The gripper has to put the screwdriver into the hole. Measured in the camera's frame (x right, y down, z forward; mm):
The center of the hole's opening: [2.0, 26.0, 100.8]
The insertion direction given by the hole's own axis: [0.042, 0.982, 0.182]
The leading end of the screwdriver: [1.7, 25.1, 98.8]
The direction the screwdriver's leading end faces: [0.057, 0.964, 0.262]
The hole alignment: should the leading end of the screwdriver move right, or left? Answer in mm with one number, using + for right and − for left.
0.3
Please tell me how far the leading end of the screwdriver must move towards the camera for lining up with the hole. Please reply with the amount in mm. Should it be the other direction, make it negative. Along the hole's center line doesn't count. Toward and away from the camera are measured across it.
-1.8
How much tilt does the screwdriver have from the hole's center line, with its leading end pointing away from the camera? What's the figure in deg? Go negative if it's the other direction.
4.7
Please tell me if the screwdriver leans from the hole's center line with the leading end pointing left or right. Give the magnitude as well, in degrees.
0.9° right
